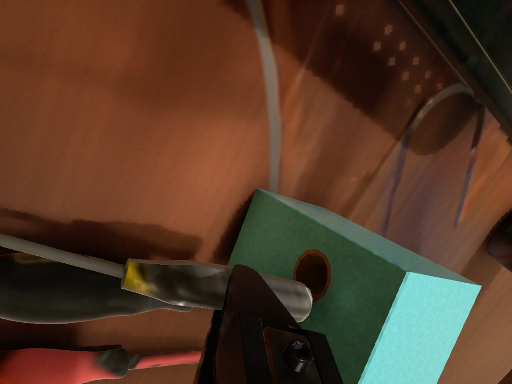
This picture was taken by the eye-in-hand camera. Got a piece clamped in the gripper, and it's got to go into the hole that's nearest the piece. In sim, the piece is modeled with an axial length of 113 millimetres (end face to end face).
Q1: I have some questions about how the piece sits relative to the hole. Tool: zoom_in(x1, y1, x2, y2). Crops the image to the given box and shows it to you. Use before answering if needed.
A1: zoom_in(150, 174, 360, 384)
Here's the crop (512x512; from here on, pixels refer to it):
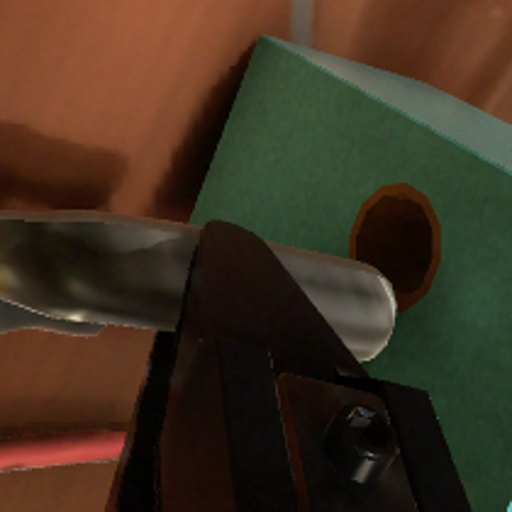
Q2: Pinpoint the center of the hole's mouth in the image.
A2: (392, 246)
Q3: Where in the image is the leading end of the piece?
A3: (377, 316)
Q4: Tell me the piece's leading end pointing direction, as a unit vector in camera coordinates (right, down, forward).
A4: [0.88, 0.28, 0.38]
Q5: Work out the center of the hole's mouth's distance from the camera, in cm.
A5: 13.8 cm
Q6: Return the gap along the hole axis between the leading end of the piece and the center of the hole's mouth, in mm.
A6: 8.3
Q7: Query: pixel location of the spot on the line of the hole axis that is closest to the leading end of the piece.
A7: (349, 240)
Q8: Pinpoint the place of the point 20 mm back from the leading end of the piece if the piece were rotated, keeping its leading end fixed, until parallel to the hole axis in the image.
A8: (255, 306)
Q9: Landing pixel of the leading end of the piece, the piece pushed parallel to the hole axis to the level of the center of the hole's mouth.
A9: (421, 320)
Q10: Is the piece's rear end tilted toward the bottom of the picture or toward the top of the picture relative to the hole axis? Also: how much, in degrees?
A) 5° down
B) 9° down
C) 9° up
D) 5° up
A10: D
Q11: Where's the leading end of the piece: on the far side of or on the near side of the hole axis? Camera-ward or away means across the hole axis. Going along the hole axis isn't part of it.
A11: Near side
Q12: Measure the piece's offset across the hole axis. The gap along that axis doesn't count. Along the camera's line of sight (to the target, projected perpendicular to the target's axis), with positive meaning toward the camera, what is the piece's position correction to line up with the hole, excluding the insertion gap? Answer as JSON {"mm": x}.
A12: {"mm": -6.4}
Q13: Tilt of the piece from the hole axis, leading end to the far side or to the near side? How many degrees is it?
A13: 12° to the near side
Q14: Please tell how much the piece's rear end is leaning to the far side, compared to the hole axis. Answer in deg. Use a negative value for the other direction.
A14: 12
